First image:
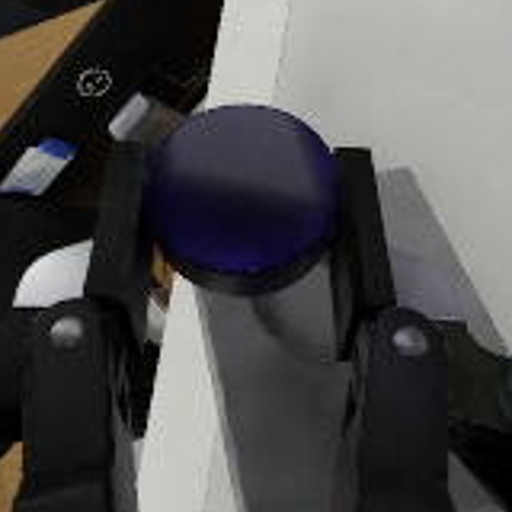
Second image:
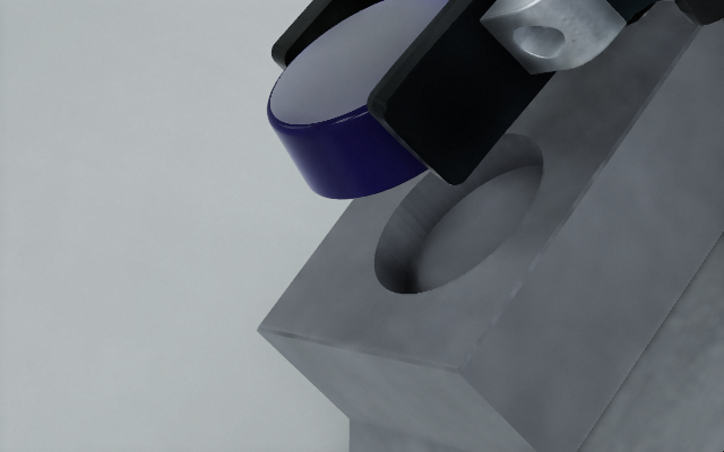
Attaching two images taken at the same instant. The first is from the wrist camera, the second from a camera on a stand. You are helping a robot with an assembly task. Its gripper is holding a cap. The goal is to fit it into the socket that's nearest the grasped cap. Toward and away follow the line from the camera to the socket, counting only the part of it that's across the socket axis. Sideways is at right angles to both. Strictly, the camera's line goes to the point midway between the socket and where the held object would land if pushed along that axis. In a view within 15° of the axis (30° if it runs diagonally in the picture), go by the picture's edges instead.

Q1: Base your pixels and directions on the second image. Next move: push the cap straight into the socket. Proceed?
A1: No. Swing the cap's back end 10° left, pivoting on its leading end. Shift the cap 3 mm left and 24 mm away from the camera. Then guide it straight in.
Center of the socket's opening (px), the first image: [325, 284]
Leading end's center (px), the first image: [242, 211]
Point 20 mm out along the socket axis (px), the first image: [337, 246]
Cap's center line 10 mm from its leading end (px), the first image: [242, 191]
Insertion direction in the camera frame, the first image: [-0.04, 0.64, 0.76]
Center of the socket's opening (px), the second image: [456, 213]
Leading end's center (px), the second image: [402, 128]
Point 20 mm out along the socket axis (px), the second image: [394, 147]
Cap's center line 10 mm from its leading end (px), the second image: [375, 85]
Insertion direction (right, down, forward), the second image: [0.62, 0.64, 0.45]
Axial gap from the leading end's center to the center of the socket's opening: 33 mm
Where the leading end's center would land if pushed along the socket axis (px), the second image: [510, 244]
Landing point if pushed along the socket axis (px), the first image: [237, 281]
